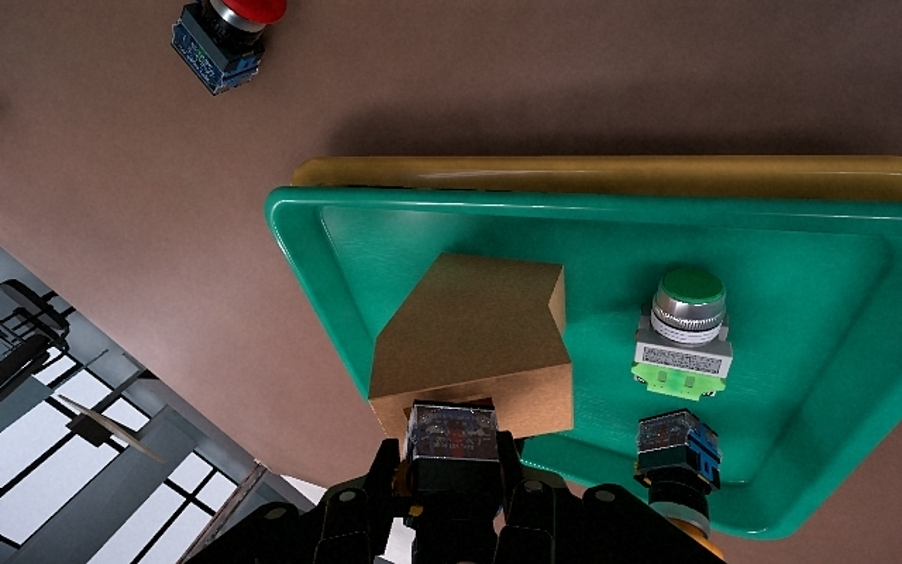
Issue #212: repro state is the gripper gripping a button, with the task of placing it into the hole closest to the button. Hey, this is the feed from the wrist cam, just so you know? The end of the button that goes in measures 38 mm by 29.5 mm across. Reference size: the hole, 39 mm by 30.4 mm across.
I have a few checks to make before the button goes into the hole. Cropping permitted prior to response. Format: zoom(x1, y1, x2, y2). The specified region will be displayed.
zoom(290, 264, 590, 564)
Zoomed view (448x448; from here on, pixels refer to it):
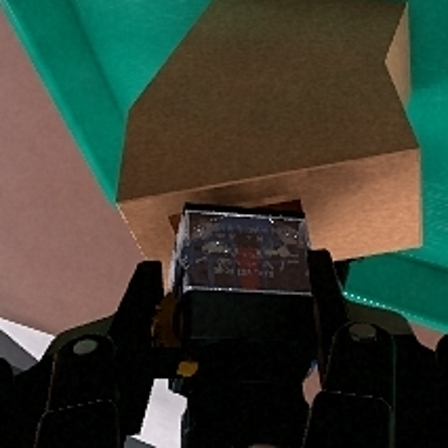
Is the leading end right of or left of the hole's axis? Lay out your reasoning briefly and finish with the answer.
Leading end at (235, 237), hole at (242, 234)
Gap along the axis ≈ 4.2 mm
Pushed straight in, it lands at (234, 224)
Its miss has a component of 6.9 px left
Scale that way ≈ 3.31 px/mm
Offset = 6.9 / 3.31 = 2.1 mm
=> Left
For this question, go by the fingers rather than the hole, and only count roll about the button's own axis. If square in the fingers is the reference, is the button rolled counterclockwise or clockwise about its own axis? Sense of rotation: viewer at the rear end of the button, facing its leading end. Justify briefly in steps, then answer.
Across its leading end, its midline runs from (177, 233) to (292, 241)
Square in the fingers, that would run from (177, 242) to (293, 231)
So it's rolled about 16° clockwise
=> Clockwise
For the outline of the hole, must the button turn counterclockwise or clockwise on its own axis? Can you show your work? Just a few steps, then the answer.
Across its leading end, its midline runs from (177, 233) to (292, 241)
Matched to the hole, that would run from (178, 246) to (293, 227)
So it's rolled about 23° clockwise
=> Counterclockwise
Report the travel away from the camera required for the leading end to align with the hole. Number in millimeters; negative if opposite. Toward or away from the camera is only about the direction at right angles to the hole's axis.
5.1
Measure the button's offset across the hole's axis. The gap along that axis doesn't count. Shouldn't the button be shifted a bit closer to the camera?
No
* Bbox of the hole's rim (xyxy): [166, 192, 311, 271]
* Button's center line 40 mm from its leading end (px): (244, 385)
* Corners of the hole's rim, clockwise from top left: (166, 215), (298, 192), (311, 251), (192, 271)
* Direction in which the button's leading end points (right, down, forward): [-0.06, -0.58, 0.81]
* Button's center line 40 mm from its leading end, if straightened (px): (244, 385)
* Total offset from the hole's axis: 5.5 mm
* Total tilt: 0 deg
